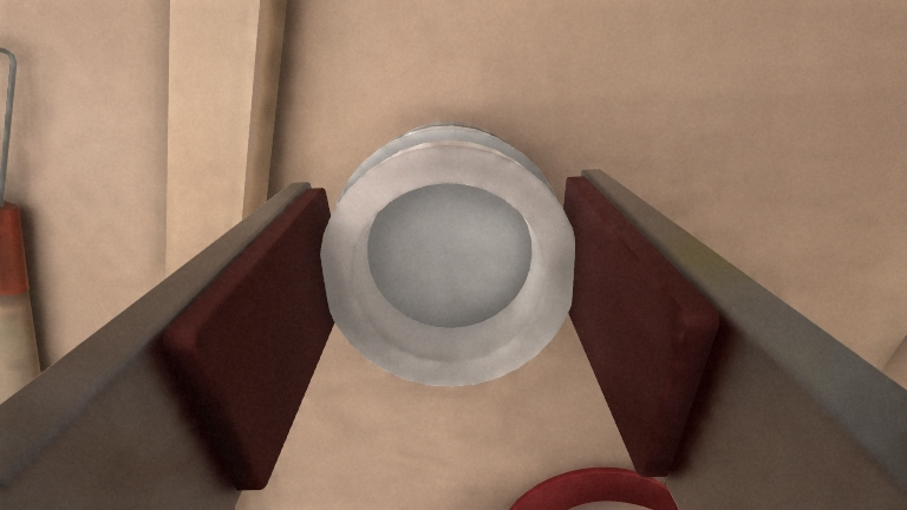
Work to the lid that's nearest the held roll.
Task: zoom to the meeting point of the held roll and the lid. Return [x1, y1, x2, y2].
[250, 20, 700, 470]
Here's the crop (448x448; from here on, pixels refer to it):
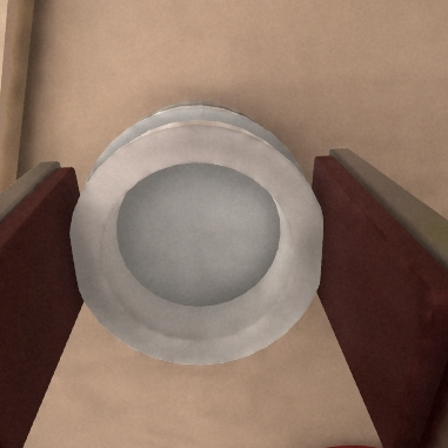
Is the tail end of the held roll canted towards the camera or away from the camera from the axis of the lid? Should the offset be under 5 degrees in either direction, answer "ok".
ok
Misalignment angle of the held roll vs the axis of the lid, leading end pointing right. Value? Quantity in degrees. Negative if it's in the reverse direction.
0
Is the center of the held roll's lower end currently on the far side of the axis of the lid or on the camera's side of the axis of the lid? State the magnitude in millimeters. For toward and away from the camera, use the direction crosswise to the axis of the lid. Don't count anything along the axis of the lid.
0 mm
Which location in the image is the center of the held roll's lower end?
(198, 233)
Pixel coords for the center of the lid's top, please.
(197, 231)
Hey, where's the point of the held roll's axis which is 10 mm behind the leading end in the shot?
(198, 252)
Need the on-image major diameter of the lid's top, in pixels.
237
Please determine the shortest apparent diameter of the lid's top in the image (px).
221
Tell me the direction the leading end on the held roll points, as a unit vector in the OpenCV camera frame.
[0.00, -0.34, 0.94]
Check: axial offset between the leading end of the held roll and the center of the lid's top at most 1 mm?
yes
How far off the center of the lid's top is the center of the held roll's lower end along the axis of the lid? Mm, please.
1 mm
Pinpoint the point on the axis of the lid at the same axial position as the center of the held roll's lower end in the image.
(197, 233)
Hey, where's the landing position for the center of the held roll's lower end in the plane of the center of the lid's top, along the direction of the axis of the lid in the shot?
(198, 232)
